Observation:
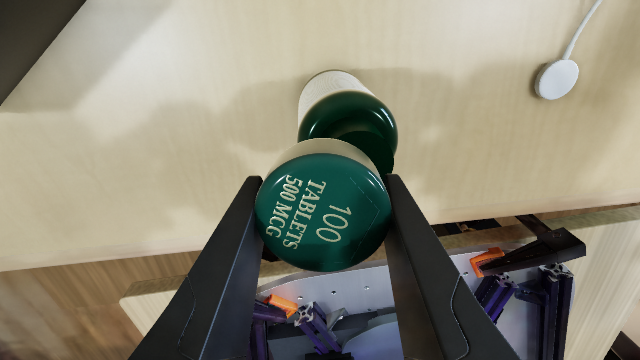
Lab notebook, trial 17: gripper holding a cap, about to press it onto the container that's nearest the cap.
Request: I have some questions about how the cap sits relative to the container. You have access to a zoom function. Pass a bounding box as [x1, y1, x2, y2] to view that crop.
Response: [150, 50, 400, 300]
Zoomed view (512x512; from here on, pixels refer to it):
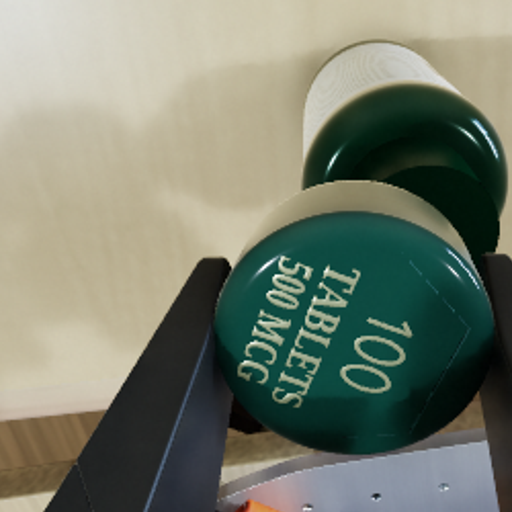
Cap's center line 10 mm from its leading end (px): (353, 323)
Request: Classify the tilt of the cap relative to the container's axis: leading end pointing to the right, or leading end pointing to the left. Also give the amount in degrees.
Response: 4° right
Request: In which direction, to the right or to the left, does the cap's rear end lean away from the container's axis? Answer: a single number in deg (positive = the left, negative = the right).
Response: 4
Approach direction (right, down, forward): [-0.06, -0.48, 0.88]
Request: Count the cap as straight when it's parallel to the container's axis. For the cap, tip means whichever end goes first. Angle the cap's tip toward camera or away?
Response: toward
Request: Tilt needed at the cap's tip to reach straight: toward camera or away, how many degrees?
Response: Toward, 5°
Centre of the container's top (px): (424, 238)
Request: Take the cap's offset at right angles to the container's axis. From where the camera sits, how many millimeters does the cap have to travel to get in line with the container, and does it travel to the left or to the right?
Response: 14.9 mm, to the right
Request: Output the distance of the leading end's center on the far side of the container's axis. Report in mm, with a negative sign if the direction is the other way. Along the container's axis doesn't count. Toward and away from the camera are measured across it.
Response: -5.0
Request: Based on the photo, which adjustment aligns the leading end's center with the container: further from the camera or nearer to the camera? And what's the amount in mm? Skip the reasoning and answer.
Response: 5.0 mm further
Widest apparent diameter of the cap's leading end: 237 px
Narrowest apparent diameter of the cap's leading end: 210 px
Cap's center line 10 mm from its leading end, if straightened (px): (359, 327)
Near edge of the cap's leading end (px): (321, 182)
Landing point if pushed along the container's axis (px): (347, 236)
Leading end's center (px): (354, 293)
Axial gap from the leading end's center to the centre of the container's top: 22.1 mm
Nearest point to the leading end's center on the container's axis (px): (447, 294)
